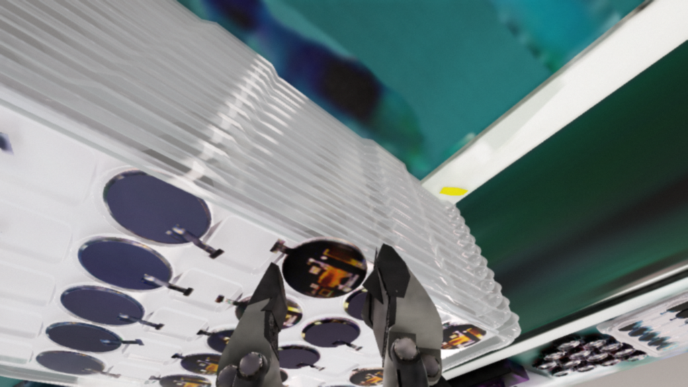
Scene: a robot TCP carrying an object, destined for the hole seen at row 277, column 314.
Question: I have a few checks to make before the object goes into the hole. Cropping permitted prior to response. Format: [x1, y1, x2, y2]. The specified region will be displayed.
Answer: [240, 160, 420, 340]
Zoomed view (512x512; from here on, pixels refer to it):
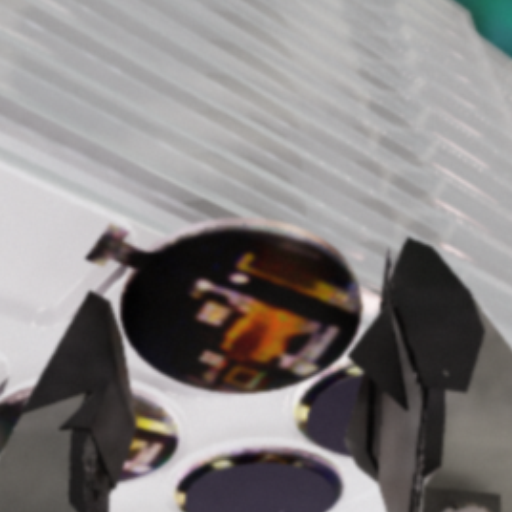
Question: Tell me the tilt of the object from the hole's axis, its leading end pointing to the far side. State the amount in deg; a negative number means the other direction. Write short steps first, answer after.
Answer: If it were straight, the object would be seen about 53° from end-on
It's seen about 48° from end-on
Its rear end leans 53 - 48 = 5° to the near side, so its leading end points to the far side
Final answer: 5
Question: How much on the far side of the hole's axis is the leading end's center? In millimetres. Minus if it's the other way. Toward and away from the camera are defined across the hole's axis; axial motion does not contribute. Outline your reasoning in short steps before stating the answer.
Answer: Leading end at (242, 305), hole at (210, 335)
Gap along the axis ≈ 6.6 mm
Pushed straight in, it lands at (242, 277)
Its miss has a component of 57.1 px to the near side
Scale that way ≈ 3.01 px/mm
Offset = 57.1 / 3.01 = 19.0 mm
Final answer: -19.0
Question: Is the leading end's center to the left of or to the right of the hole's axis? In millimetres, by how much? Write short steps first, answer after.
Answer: Leading end at (242, 305), hole at (210, 335)
Gap along the axis ≈ 6.6 mm
Pushed straight in, it lands at (242, 277)
Its miss has a component of 30.1 px right
Scale that way ≈ 4.91 px/mm
Offset = 30.1 / 4.91 = 6.1 mm
Final answer: right, 6.1 mm
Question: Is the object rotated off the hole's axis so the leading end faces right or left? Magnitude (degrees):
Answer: right, 1°
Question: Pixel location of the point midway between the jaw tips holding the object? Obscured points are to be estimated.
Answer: (242, 300)
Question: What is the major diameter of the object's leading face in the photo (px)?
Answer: 240 px
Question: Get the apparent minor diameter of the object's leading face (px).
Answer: 166 px
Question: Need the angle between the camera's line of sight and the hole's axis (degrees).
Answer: 55°
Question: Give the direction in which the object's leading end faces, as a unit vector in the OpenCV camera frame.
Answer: [-0.04, -0.55, 0.84]
